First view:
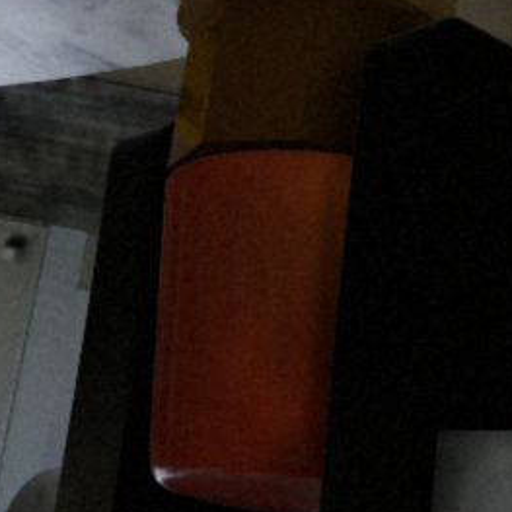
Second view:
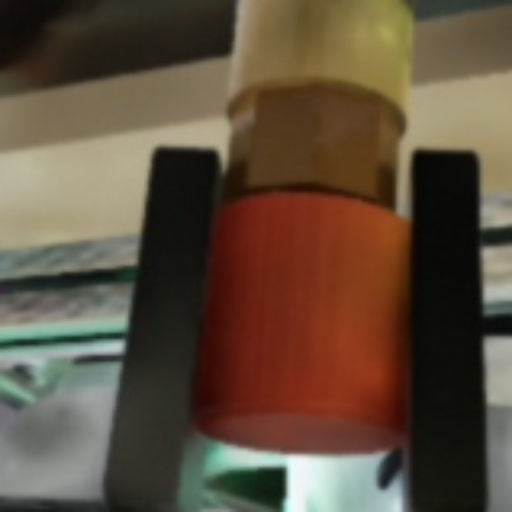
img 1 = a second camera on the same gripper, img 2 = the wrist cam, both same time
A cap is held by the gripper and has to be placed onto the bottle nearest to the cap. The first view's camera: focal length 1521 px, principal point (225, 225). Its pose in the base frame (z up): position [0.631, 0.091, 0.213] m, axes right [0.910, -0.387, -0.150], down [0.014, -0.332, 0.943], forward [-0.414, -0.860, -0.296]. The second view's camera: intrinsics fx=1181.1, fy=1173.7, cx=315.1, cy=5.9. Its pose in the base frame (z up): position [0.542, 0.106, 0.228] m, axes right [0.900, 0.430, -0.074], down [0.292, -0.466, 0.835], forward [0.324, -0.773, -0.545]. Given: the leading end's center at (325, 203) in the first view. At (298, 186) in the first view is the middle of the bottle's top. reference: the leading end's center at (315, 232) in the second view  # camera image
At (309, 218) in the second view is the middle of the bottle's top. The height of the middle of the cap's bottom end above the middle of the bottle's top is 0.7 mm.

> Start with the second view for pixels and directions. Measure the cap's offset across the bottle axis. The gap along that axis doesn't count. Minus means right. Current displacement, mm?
-0.8 mm

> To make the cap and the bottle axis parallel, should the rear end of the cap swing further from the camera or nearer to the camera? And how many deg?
Nearer, 1°

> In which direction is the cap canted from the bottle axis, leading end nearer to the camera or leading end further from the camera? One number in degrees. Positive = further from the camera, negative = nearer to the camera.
-1

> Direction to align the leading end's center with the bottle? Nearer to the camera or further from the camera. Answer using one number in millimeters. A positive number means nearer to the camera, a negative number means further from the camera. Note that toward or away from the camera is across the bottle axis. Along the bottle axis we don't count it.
2.1

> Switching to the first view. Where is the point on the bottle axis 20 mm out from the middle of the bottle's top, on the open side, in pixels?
(258, 460)

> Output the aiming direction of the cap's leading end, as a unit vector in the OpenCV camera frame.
[0.13, -0.95, 0.29]

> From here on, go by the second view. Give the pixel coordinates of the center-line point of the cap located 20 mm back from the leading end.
(301, 420)

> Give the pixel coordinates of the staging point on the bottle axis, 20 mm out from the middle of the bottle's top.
(293, 406)

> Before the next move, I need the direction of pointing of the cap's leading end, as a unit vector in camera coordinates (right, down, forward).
[0.07, -0.85, 0.53]

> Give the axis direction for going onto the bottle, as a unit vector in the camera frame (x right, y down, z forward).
[0.07, -0.83, 0.55]

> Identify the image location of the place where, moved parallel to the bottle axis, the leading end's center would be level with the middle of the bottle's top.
(316, 226)

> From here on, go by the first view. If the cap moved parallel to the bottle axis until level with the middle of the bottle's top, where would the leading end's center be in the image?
(327, 194)
